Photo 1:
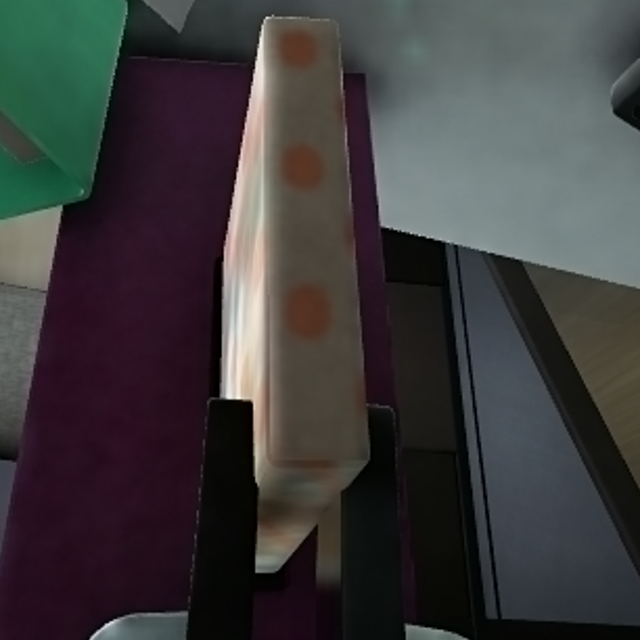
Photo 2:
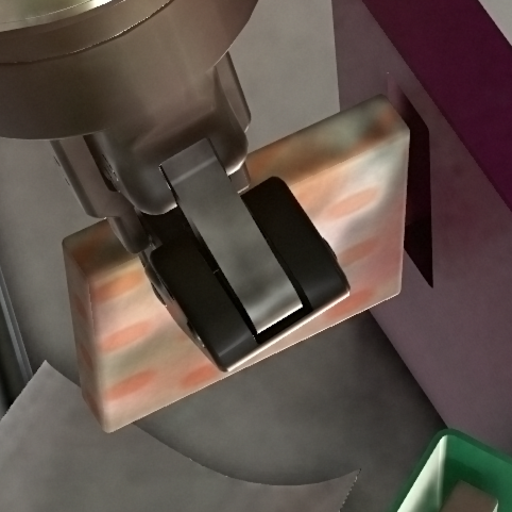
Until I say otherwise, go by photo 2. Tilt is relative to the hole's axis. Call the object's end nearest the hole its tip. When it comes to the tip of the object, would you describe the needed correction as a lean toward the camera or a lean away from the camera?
Toward

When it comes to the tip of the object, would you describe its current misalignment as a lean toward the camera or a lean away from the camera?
Away
